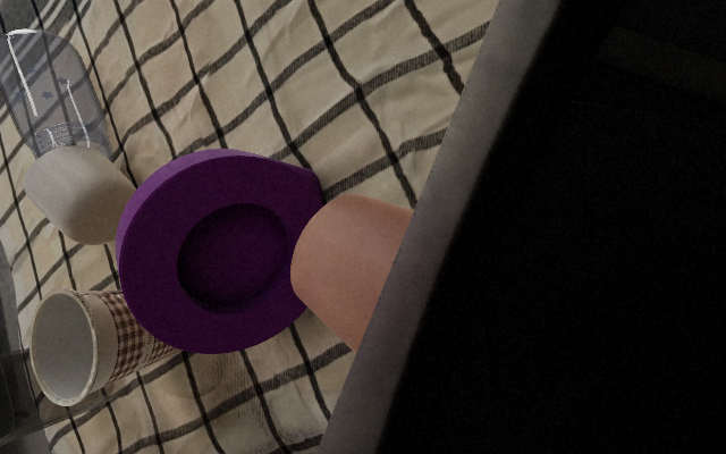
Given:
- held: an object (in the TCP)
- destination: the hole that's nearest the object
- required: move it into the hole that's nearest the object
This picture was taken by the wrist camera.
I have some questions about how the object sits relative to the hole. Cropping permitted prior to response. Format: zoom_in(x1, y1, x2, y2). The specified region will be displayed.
zoom_in(10, 10, 410, 410)
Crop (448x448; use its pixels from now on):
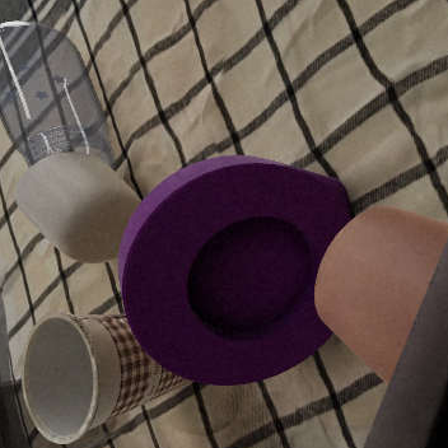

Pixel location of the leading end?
[365, 267]

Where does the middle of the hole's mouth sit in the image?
[258, 280]

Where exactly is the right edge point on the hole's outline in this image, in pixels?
[319, 266]

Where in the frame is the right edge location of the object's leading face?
[409, 248]

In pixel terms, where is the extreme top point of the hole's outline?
[251, 217]

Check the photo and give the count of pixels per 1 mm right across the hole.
2.1

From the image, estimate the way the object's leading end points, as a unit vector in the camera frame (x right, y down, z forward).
[-0.73, -0.37, 0.57]

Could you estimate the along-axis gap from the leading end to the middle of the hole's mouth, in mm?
41.0 mm

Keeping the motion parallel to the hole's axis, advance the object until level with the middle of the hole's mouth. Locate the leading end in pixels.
[325, 241]

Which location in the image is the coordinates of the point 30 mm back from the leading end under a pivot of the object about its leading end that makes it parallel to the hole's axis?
[404, 292]

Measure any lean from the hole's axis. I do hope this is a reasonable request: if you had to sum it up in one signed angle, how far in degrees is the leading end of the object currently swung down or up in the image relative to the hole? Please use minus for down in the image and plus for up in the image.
+9.2°

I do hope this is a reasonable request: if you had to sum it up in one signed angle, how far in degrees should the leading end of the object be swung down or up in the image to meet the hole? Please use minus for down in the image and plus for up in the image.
-9.2°

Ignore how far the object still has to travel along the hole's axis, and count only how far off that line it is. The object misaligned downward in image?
No

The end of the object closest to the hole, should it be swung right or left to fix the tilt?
It should be swung right.

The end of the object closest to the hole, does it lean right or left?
It leans left.
